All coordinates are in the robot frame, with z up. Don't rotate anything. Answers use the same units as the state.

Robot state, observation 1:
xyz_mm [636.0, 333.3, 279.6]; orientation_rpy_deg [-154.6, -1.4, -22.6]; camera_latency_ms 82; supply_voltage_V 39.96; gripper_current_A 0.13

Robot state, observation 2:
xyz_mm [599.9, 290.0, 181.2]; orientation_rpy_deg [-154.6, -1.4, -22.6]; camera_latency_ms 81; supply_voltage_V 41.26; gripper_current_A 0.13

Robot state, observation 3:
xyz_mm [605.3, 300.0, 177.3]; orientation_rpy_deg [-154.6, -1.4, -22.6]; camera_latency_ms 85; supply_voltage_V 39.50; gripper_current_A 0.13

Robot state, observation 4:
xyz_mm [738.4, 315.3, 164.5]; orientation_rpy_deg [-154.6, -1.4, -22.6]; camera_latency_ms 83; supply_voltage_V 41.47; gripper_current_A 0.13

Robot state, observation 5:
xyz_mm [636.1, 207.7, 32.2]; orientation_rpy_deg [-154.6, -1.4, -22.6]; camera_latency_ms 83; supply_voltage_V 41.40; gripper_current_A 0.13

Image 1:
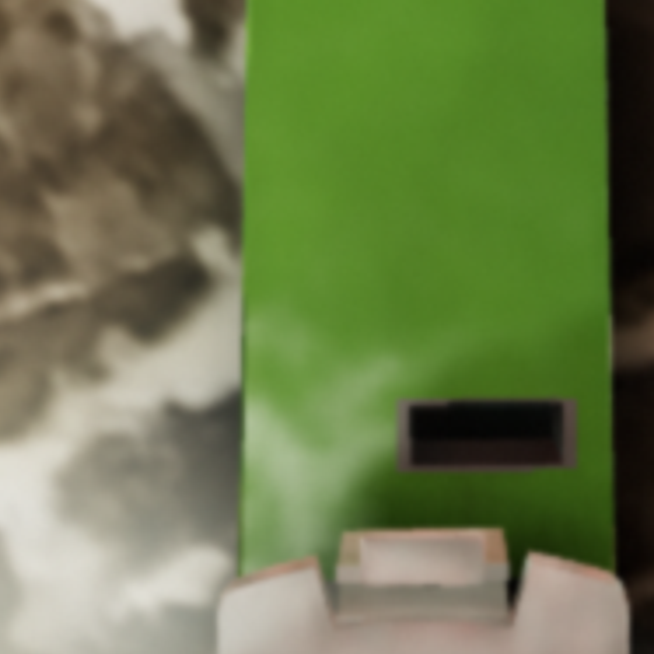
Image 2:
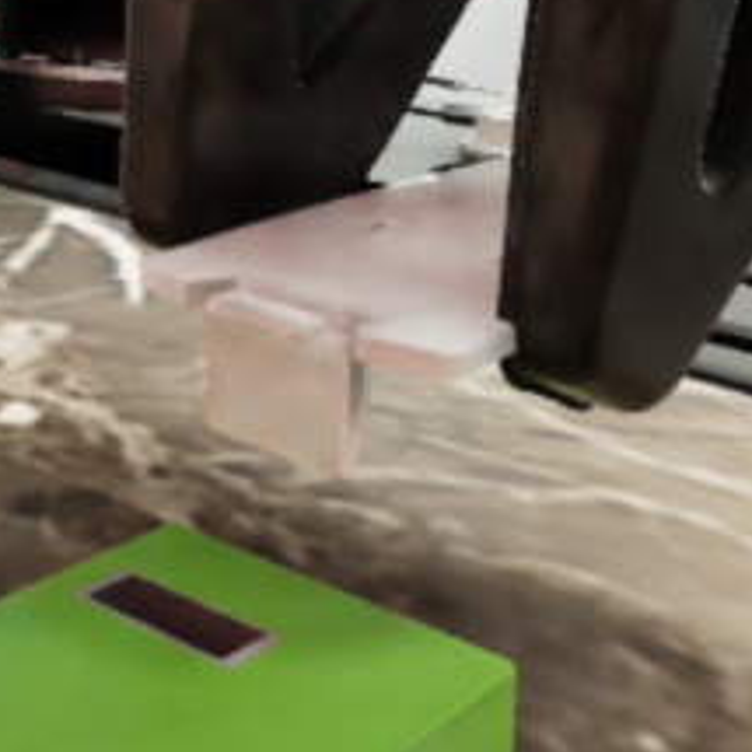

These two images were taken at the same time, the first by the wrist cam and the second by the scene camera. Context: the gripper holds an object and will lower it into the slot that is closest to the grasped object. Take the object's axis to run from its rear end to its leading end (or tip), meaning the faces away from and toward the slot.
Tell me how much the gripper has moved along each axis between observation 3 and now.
[30.8, -92.3, -145.1]
